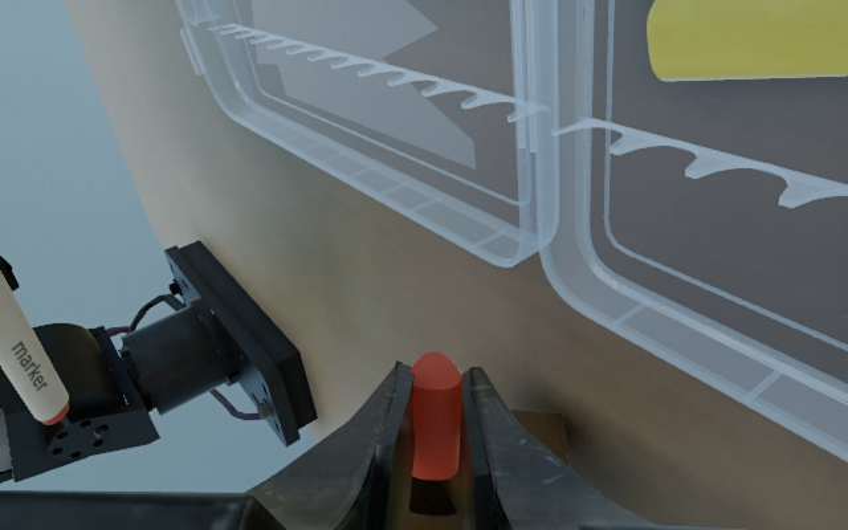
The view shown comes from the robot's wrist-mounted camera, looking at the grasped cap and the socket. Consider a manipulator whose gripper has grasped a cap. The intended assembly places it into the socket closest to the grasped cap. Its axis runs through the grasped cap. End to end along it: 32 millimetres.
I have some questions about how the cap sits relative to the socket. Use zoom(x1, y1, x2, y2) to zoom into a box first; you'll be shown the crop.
zoom(290, 310, 510, 530)
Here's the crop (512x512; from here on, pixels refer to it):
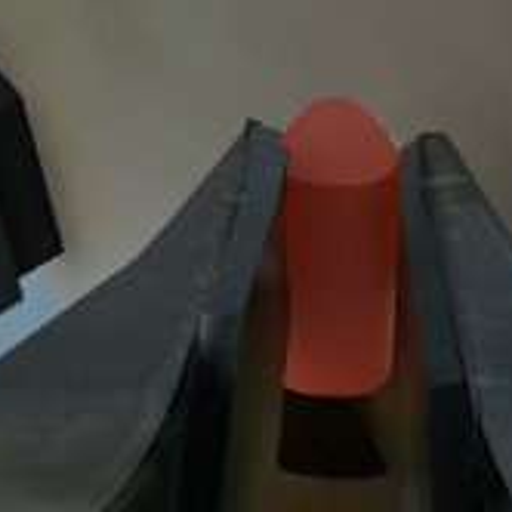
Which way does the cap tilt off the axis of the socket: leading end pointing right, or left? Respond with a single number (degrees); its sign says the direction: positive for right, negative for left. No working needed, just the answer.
+7
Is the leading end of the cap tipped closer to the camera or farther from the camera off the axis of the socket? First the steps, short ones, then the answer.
If it were straight, the cap would be seen about 25° from end-on
It's seen about 35° from end-on
Its tail end leans 35 - 25 = 10° farther from the camera, so its leading end points closer to the camera
Answer: closer
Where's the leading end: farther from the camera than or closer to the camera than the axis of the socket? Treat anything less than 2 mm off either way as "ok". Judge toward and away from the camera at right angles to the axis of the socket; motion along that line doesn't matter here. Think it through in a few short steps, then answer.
Leading end at x=331, y=350, socket at x=331, y=404
Gap along the axis ≈ 6.3 mm
Pushed straight in, it lands at x=325, y=375
Its miss has a component of 26.8 px farther from the camera
Scale that way ≈ 8.78 px/mm
Offset = 26.8 / 8.78 = 3.1 mm
Answer: farther
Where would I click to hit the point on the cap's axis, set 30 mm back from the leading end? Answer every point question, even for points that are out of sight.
x=335, y=159
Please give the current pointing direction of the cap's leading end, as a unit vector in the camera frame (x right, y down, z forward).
[0.00, 0.79, 0.61]
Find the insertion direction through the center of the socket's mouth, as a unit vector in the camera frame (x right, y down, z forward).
[-0.09, 0.66, 0.75]
